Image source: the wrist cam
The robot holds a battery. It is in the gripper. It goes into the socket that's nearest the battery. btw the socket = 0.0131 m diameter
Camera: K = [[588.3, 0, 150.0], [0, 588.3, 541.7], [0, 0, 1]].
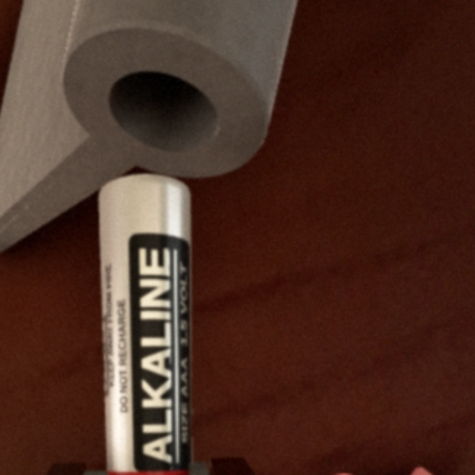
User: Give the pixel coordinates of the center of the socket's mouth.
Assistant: (163, 115)

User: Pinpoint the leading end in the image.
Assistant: (144, 191)

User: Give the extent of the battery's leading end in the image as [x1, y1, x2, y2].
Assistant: [98, 171, 190, 209]

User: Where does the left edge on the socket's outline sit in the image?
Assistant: (108, 97)

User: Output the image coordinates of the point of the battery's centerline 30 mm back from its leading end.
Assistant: (149, 461)

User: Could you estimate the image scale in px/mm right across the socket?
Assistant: 8.7

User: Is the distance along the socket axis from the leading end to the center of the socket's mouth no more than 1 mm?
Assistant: no

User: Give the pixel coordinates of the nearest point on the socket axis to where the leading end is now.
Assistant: (144, 203)

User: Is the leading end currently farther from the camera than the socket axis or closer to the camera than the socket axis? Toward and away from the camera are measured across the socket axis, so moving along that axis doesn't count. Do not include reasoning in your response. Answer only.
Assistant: closer

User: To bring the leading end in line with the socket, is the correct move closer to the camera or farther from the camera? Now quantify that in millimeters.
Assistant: farther, 2.6 mm

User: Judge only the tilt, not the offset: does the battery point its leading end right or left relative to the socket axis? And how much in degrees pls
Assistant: left, 15 degrees

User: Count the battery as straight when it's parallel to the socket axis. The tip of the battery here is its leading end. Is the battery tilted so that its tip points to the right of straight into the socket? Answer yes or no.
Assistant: no

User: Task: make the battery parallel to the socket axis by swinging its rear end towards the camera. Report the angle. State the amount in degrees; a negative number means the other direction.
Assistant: 5

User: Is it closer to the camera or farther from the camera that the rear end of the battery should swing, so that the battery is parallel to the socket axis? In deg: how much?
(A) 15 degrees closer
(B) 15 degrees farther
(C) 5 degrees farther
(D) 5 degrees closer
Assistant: D
